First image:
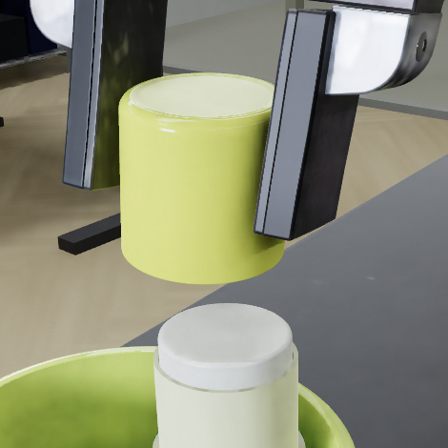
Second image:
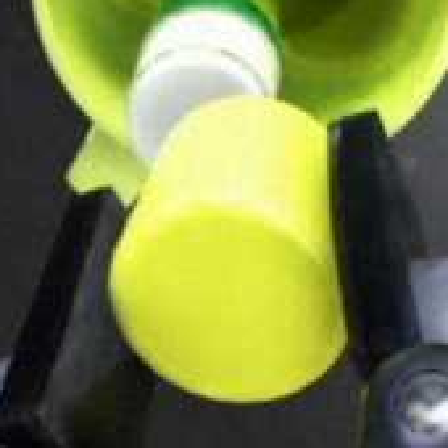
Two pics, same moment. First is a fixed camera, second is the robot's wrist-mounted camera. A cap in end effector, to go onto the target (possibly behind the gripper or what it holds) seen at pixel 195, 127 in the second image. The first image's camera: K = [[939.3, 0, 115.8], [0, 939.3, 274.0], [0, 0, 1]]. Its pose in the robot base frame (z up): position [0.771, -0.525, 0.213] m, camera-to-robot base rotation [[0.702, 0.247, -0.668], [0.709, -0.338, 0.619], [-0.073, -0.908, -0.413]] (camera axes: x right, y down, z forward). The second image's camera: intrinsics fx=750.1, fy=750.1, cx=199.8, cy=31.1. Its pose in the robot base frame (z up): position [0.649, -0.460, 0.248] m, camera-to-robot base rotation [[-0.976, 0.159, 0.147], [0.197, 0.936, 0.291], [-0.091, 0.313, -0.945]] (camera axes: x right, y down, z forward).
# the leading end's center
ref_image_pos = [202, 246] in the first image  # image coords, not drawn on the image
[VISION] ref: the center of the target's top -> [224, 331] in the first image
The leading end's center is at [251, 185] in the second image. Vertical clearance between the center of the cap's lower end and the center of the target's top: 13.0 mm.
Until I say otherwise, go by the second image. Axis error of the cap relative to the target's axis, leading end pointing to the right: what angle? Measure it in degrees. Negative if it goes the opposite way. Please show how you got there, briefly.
Leading end at [251, 185]
20 mm back along its center line: [235, 261]
If it were straight, that would be at [248, 261]
The difference has a component of 12.0 px to the left
At about 7.58 px/mm, that's 12.0 / 7.58 = 1.6 mm
Its tail end leans asin(1.6 / 20) = 5° that way, so its leading end points to the right
Final answer: 5
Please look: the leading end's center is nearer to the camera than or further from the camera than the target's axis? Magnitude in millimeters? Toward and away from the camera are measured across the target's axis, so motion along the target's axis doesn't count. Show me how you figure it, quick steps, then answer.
The second image: leading end at [251, 185], target at [195, 127]
The first image: leading end at [202, 246], target at [224, 331]
Let g be the gap along the axis, d the offset away from the second image's camera, and s the offset to the right in the second image
s ≈ 10.4 mm
In the second image it looks 6.8 mm out along the axis: 0.44 g + 0.89 d - 0.08 s = 6.8
In the first image it looks 16.2 mm out along the axis: 0.88 g + 0.25 d + 0.4 s = 16.2
Solving: g = 13.1 mm, d = 2.1 mm
Final answer: further, 2.1 mm
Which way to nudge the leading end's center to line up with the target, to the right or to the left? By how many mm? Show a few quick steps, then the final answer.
Leading end at [251, 185], target at [195, 127]
Gap along the axis ≈ 13.0 mm
Pushed straight on, it lands at [253, 147]
Its miss has a component of 60.2 px to the right
Scale that way ≈ 5.76 px/mm
Offset = 60.2 / 5.76 = 10.5 mm
Final answer: left, 10.5 mm
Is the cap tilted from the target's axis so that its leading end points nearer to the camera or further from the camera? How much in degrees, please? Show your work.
Leading end at [251, 185]
20 mm back along its center line: [235, 261]
If it were straight, that would be at [248, 261]
The difference has a component of 1.4 px further from the camera
At about 6.43 px/mm, that's 1.4 / 6.43 = 0.2 mm
Its tail end leans asin(0.2 / 20) = 1° that way, so its leading end points nearer to the camera
Final answer: nearer, 1°
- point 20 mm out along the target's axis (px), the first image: [221, 230]
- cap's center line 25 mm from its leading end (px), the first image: [204, 119]
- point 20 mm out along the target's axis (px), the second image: [182, 186]
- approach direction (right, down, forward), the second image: [0.09, -0.31, 0.95]
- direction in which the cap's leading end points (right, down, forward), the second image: [0.17, -0.31, 0.93]
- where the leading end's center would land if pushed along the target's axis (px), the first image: [204, 307]
